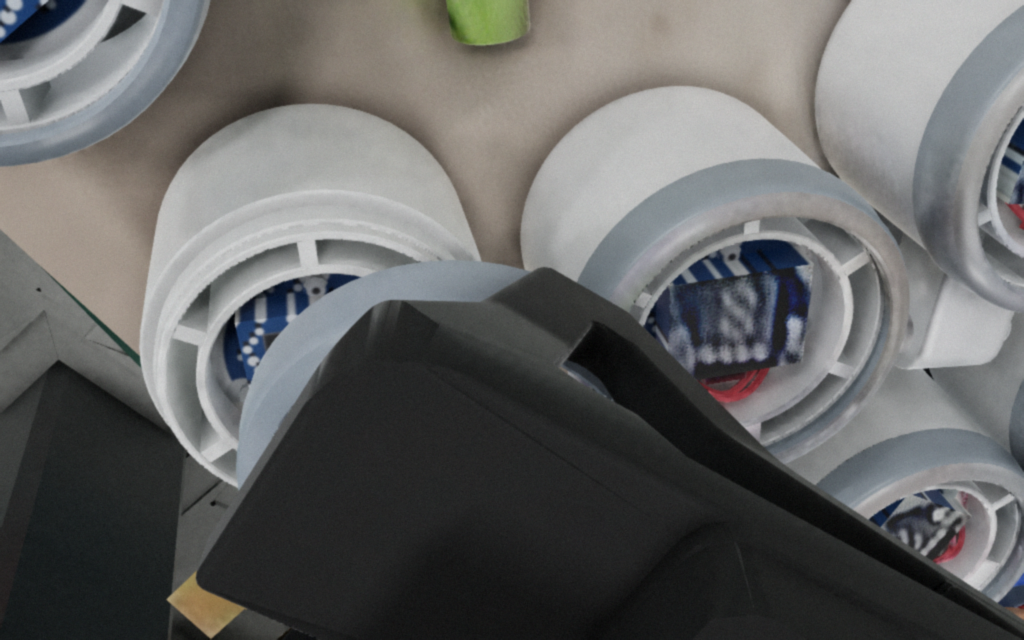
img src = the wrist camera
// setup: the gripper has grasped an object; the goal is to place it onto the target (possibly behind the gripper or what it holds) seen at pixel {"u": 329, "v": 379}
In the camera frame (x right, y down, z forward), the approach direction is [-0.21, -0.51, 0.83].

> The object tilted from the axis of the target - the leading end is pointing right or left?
right
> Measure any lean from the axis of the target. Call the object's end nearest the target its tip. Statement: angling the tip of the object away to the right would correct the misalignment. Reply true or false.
false
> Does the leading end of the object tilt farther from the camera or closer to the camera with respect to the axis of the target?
farther
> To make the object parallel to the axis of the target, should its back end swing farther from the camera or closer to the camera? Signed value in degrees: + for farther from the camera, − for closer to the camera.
+2
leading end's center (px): [457, 447]
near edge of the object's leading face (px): [430, 259]
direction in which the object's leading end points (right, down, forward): [-0.02, -0.50, 0.86]
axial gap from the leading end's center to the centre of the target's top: 22.2 mm
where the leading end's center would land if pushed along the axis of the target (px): [434, 362]
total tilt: 11°
